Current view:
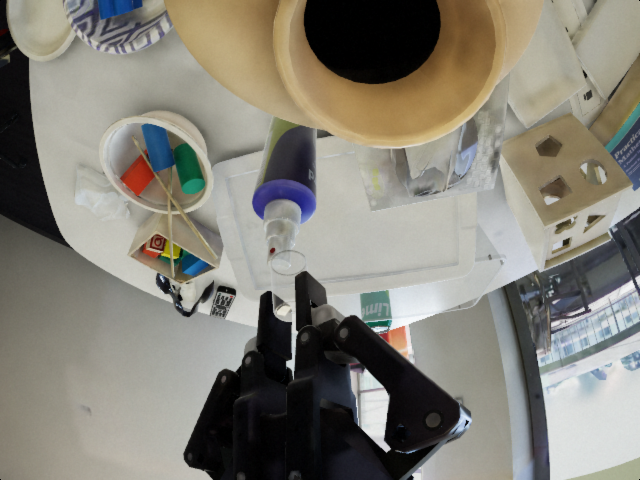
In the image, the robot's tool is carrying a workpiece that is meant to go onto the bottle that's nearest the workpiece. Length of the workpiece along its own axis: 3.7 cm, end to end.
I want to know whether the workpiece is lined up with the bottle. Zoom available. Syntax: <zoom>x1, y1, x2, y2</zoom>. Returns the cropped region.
<zoom>220, 230, 350, 360</zoom>
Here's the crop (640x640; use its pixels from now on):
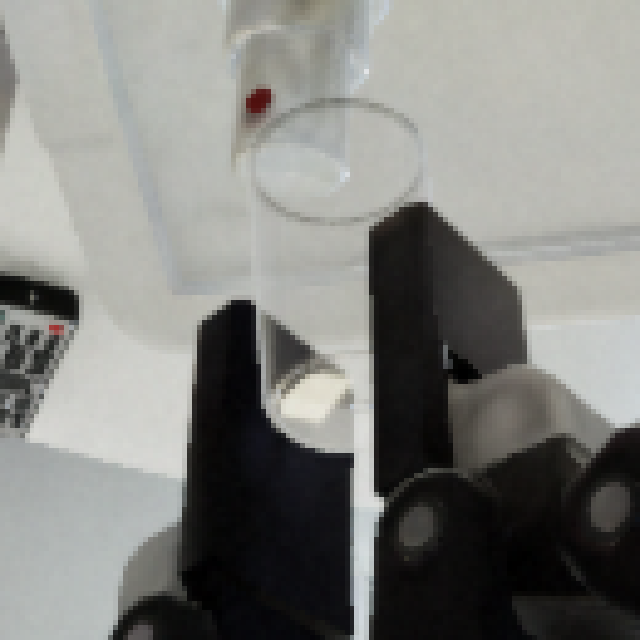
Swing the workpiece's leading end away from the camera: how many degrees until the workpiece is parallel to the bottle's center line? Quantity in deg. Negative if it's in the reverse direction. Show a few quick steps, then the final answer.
If it were straight, the workpiece would be seen about 60° from end-on
It's seen about 46° from end-on
Its rear end leans 60 - 46 = 14° nearer to the camera, so its leading end points further from the camera
=> -14
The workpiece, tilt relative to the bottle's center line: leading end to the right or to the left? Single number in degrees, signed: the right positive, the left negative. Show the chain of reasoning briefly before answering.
Leading end at (337,164)
30 mm back along its center line: (355,356)
If it were straight, that would be at (324,384)
The difference has a component of 27.8 px to the right
At about 8.74 px/mm, that's 27.8 / 8.74 = 3.2 mm
Its rear end leans asin(3.2 / 30) = 6° that way, so its leading end points to the left
=> -6
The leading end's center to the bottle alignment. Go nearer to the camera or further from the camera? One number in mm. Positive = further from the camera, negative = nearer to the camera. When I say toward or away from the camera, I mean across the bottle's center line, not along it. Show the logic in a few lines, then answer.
Leading end at (337,164), bottle at (288,173)
Gap along the axis ≈ 4.5 mm
Pushed straight on, it lands at (339,134)
Its miss has a component of 43.7 px nearer to the camera
Scale that way ≈ 3.85 px/mm
Offset = 43.7 / 3.85 = 11.4 mm
=> 11.4
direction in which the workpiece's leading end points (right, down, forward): [-0.14, -0.66, 0.74]
